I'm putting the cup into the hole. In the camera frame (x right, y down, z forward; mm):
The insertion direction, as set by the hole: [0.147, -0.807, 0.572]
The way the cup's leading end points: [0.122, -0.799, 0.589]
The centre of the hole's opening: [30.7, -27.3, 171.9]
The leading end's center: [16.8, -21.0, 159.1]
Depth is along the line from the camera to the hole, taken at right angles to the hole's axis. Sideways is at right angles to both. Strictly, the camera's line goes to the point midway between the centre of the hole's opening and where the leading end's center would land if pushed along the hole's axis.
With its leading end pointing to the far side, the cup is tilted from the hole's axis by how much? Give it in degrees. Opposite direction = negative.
1

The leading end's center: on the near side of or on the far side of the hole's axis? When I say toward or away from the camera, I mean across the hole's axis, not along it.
Near side

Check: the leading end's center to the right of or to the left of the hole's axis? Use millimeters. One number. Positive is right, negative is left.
-11.5

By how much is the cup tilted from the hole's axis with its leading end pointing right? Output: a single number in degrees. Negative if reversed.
-2
